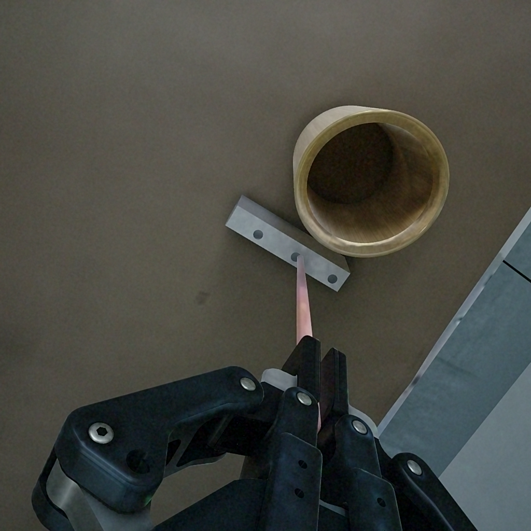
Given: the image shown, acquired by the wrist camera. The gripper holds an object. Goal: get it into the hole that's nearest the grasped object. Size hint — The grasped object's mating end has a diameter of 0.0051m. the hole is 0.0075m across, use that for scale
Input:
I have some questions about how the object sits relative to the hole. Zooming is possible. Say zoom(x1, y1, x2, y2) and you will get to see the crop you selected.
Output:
zoom(260, 200, 360, 300)
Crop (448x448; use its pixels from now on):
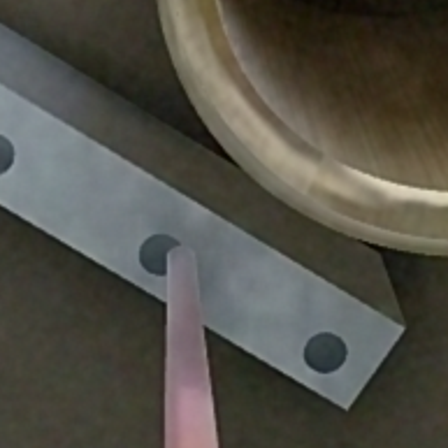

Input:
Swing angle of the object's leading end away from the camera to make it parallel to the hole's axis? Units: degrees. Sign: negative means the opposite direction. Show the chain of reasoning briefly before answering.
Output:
If it were straight, the object would be seen about 18° from end-on
It's seen about 14° from end-on
Its rear end leans 18 - 14 = 4° toward the camera, so its leading end points away from the camera
Final answer: -4

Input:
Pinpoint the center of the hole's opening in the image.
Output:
(160, 254)

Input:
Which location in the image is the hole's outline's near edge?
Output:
(159, 233)

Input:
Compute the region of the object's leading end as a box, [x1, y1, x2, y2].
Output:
[167, 243, 194, 269]

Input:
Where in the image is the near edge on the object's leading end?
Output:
(180, 243)

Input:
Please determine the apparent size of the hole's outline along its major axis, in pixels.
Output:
45 px

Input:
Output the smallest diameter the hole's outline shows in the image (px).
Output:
42 px

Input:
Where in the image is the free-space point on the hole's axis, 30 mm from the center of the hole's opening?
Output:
(164, 314)

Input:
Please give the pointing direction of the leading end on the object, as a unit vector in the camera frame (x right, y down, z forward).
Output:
[0.05, -0.26, 0.96]

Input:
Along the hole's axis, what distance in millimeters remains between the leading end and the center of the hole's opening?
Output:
1.2 mm

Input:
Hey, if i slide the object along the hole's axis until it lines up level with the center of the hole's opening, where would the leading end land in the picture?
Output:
(180, 254)
